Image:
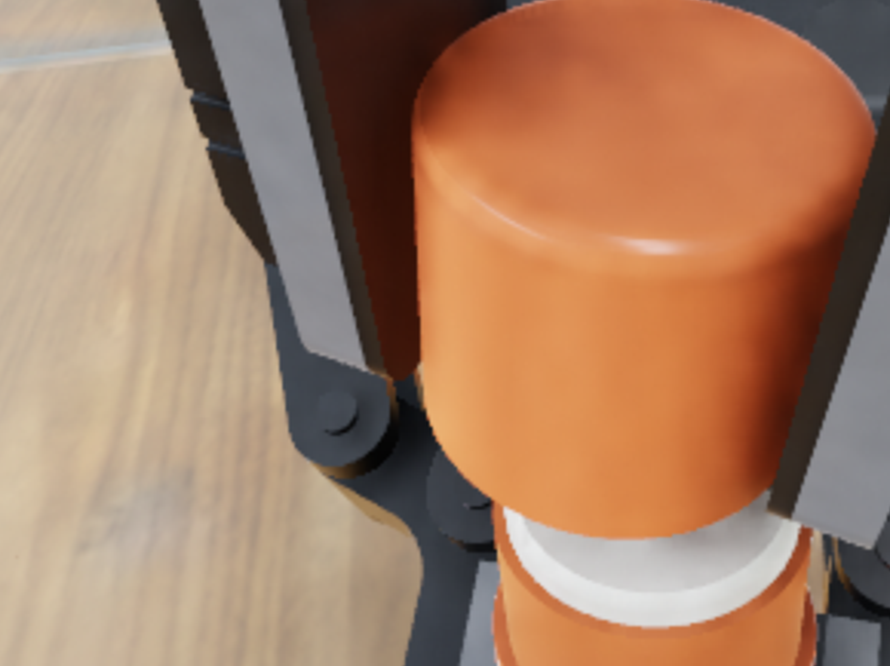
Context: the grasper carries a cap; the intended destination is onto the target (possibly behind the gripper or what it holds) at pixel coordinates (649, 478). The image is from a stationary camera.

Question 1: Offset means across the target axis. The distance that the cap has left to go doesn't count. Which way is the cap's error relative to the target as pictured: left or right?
Left
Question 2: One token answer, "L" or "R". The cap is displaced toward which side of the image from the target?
L
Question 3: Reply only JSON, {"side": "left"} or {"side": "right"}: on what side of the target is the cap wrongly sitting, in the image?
{"side": "left"}
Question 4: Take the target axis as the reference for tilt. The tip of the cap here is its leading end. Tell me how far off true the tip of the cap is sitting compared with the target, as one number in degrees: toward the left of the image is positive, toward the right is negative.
6°
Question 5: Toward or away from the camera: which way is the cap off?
Away from the camera
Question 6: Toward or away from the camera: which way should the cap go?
Toward the camera
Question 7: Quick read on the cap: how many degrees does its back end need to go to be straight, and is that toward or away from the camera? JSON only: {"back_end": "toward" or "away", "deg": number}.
{"back_end": "away", "deg": 5}
